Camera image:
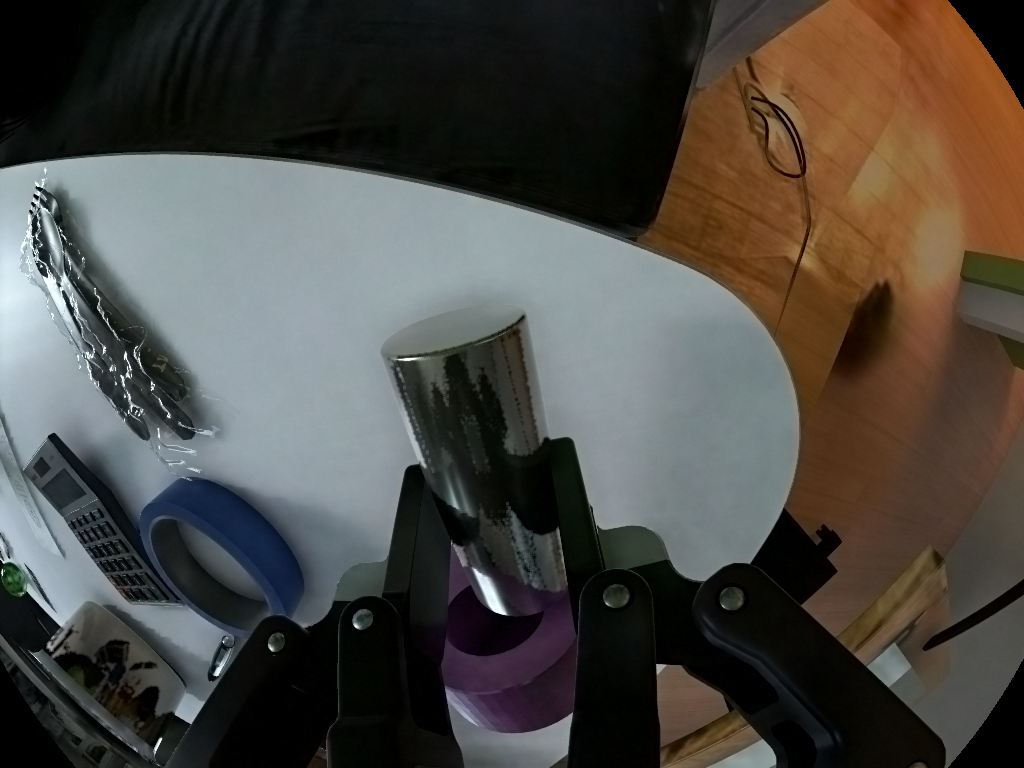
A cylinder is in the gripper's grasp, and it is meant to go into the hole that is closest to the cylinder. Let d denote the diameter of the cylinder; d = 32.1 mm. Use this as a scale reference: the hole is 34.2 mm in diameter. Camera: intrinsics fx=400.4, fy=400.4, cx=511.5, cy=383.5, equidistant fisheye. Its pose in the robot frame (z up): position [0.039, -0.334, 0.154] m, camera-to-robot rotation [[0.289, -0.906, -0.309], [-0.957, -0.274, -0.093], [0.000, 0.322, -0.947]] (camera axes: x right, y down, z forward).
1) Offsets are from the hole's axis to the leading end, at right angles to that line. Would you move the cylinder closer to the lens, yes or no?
Yes
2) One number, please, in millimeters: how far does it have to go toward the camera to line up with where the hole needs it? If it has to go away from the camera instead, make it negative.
+2.7 mm
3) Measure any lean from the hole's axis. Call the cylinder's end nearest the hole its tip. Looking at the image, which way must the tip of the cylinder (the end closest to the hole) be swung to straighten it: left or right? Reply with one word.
right
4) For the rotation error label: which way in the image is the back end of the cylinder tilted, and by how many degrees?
Right, 3.0°
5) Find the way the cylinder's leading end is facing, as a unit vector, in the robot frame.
[-0.88, -0.47, -0.10]
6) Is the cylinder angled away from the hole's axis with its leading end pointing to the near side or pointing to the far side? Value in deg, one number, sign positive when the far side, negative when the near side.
7.3
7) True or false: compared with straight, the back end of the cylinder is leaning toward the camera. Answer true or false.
true
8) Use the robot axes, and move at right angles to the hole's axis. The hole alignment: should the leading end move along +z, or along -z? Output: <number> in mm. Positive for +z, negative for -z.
7.0
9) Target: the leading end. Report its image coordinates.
(522, 575)
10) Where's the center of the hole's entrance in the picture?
(492, 612)
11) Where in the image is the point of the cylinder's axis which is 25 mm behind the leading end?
(506, 522)
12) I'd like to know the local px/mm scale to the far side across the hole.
2.2
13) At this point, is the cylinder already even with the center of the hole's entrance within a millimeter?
no
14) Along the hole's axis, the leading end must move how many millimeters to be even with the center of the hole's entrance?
7.5 mm
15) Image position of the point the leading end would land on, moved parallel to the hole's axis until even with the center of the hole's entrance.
(528, 590)
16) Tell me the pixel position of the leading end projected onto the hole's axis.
(485, 598)
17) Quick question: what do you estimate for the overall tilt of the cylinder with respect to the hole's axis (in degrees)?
7.9
